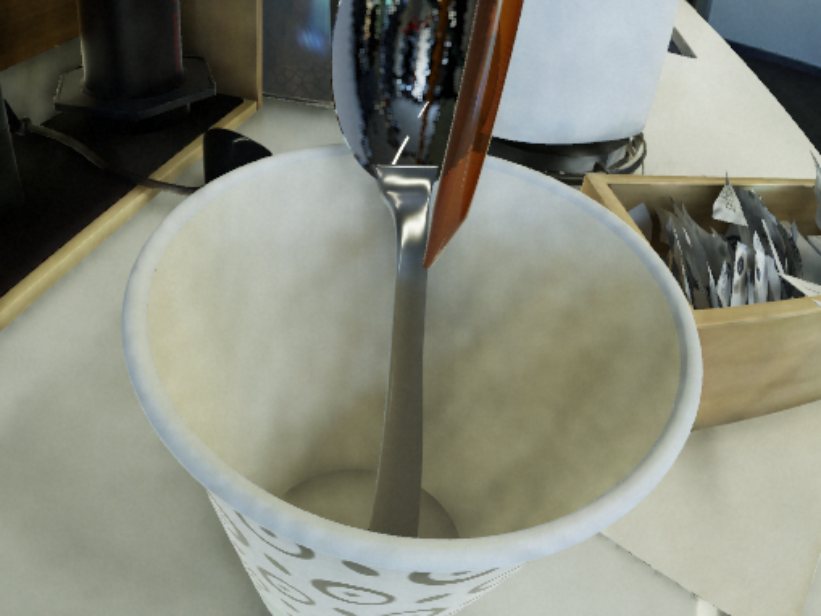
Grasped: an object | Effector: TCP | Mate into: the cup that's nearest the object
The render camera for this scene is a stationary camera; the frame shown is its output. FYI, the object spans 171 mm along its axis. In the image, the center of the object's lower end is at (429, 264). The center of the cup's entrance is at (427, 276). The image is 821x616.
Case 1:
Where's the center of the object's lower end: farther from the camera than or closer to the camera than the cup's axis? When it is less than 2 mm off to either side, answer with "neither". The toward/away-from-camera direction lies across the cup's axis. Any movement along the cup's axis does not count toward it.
neither
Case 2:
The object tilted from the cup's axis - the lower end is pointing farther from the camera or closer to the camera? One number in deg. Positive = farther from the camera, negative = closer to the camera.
+1.5
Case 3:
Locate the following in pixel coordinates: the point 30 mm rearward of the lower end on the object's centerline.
(476, 76)
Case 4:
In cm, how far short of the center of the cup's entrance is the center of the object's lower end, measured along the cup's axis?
0.20 cm
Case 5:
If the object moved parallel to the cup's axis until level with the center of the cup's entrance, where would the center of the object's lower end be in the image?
(427, 275)
